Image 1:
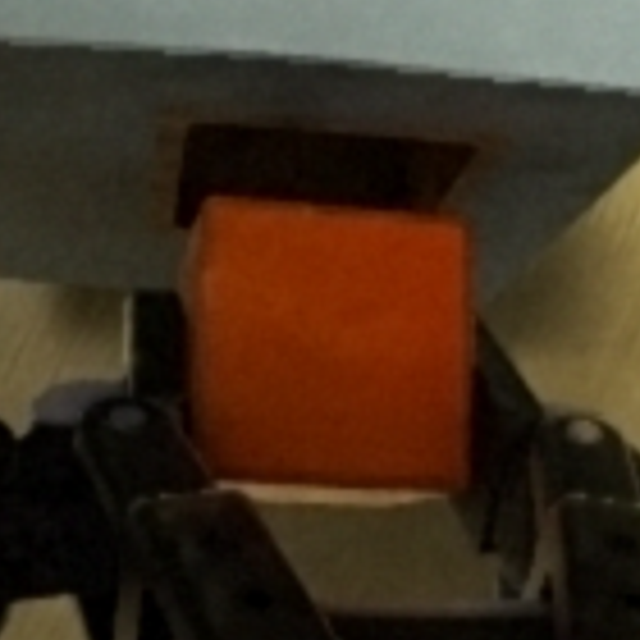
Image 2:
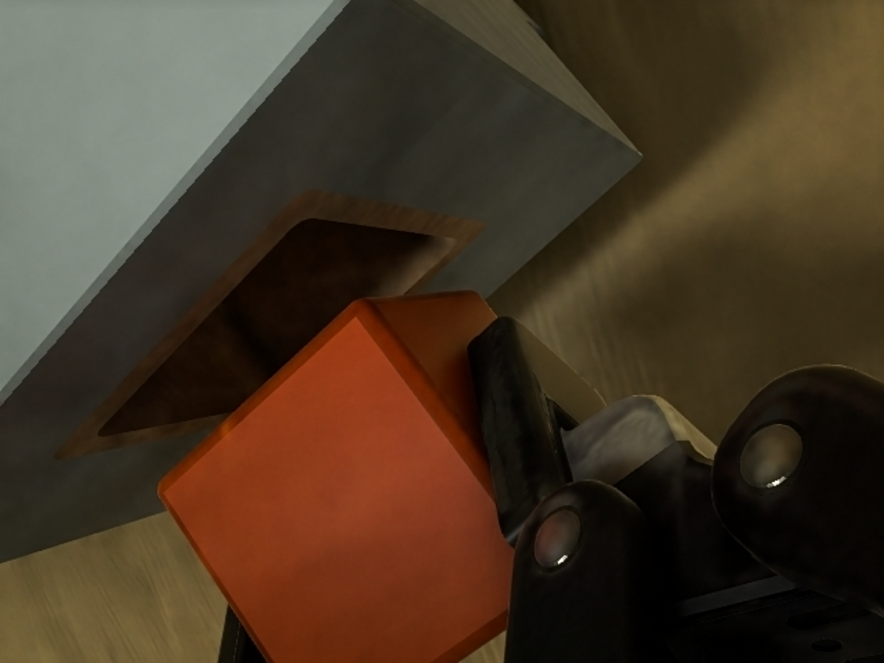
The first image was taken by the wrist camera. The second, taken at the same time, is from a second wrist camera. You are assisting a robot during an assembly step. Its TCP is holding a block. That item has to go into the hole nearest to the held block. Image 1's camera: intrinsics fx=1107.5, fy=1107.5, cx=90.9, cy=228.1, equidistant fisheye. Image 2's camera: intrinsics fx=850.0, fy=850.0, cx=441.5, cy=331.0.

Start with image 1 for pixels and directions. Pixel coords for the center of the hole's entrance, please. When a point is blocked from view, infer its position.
(313, 190)

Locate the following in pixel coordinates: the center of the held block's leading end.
(314, 240)

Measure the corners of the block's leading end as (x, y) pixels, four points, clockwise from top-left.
(204, 189), (475, 214), (398, 280), (178, 261)

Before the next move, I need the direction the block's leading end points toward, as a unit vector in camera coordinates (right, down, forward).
[0.09, -0.96, 0.28]

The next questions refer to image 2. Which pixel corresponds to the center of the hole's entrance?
(294, 329)

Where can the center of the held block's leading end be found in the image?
(326, 375)

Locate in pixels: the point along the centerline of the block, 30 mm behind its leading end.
(454, 552)

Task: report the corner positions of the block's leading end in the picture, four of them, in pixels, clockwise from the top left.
(145, 486), (357, 290), (474, 284), (306, 430)

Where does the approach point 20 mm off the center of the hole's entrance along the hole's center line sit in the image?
(372, 443)

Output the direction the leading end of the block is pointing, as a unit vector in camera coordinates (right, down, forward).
[-0.59, -0.78, 0.18]

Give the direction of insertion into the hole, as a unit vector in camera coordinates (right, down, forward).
[-0.58, -0.78, 0.24]

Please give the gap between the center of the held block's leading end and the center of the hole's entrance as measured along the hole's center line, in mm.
8.3 mm

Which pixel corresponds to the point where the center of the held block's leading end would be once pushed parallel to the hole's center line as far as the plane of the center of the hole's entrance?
(295, 328)

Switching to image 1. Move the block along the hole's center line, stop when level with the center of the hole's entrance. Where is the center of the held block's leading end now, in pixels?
(314, 190)

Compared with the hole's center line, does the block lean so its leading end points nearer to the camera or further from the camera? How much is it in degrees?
nearer, 4°

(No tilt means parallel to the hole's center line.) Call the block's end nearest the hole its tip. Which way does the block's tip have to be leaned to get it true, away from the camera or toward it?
Away

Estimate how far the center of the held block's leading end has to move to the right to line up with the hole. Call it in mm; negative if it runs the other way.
-0.2

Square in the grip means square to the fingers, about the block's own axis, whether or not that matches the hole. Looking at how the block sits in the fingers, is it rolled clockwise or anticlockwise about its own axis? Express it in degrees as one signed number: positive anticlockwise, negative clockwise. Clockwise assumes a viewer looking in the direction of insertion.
0

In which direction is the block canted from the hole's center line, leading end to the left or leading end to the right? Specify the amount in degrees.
right, 1°

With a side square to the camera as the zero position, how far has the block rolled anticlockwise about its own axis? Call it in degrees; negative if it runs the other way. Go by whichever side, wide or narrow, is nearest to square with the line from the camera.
-12
